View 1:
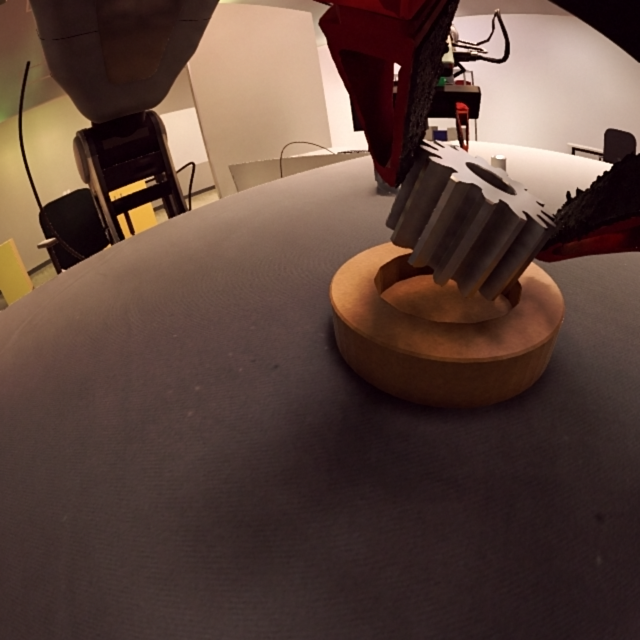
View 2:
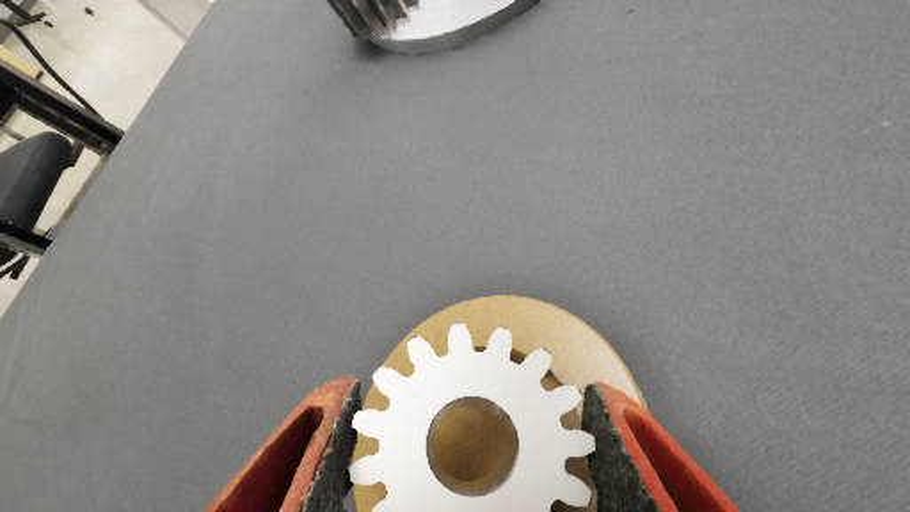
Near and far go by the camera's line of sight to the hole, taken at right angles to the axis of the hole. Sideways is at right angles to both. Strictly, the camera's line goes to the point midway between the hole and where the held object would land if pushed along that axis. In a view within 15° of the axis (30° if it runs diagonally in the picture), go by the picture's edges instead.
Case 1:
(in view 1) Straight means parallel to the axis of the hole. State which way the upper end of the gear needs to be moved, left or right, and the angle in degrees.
Left, 25 degrees
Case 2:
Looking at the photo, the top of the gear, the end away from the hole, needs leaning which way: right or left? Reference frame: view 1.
left
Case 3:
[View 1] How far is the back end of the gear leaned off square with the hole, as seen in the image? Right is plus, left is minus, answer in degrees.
25°
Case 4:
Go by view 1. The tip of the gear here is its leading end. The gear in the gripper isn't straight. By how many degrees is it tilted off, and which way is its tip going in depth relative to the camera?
7°, tip away from the camera
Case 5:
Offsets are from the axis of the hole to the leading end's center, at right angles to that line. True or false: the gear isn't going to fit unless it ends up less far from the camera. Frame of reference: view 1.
False
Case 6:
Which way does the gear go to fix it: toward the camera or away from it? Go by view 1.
Away from the camera, 0.8 mm.
